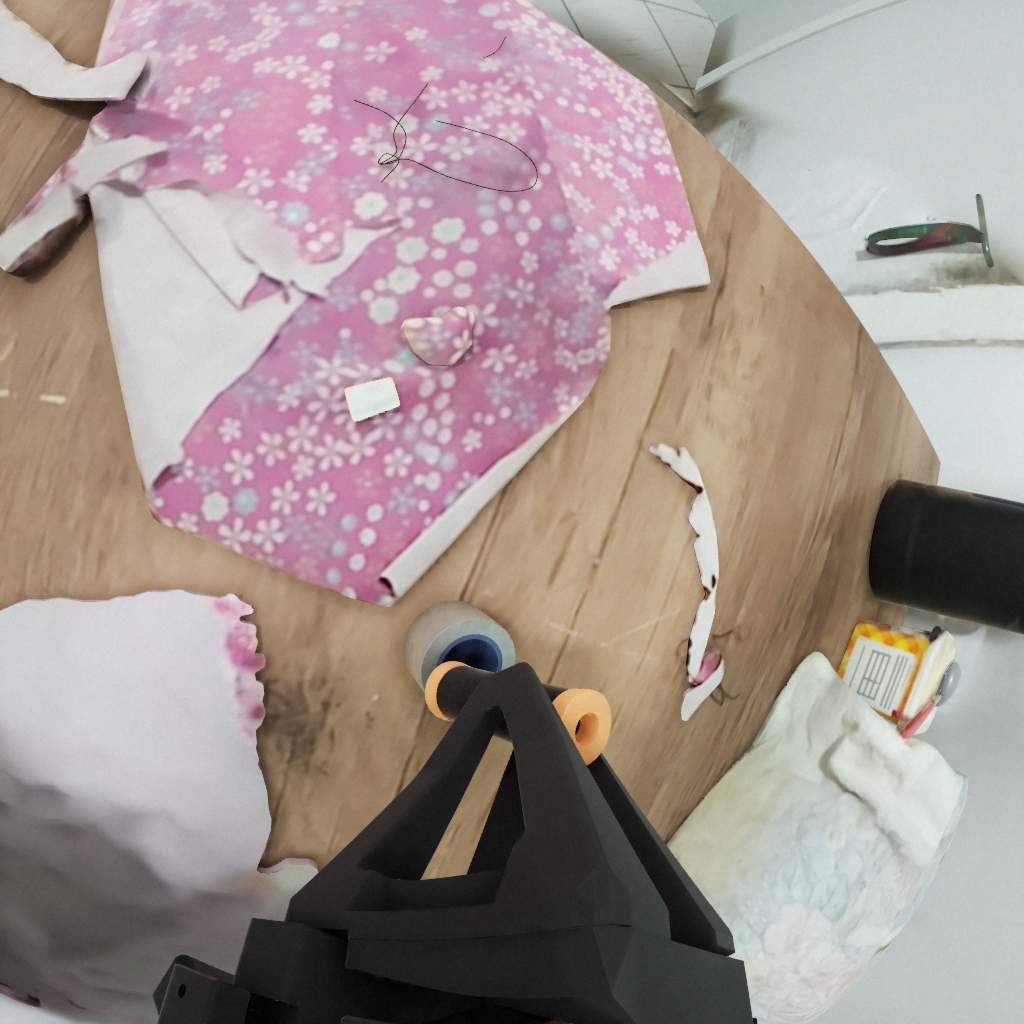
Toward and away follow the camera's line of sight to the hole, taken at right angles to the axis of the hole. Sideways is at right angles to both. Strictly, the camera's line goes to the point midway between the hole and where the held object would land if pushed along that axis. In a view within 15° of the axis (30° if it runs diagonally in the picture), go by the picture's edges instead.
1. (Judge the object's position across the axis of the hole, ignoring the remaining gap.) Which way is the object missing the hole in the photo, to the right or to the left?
It's missing it to the left.
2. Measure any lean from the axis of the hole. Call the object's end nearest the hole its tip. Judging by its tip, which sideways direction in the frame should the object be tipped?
Right
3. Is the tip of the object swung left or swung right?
It's swung left.
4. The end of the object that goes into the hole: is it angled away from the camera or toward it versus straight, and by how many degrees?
Away from the camera, 3.2°
